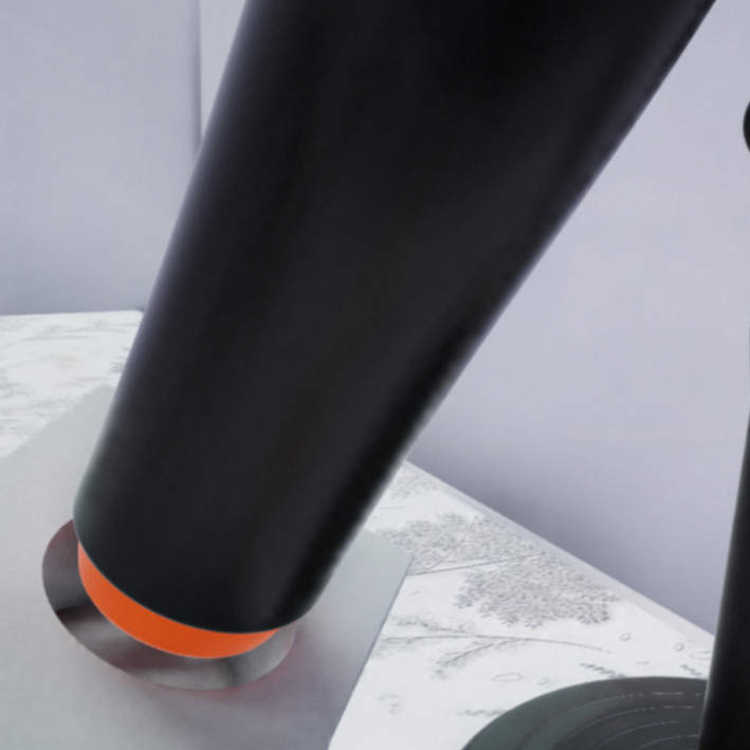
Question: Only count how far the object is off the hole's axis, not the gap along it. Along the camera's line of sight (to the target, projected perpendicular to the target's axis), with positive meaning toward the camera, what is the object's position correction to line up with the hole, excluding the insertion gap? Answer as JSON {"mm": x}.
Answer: {"mm": -2}
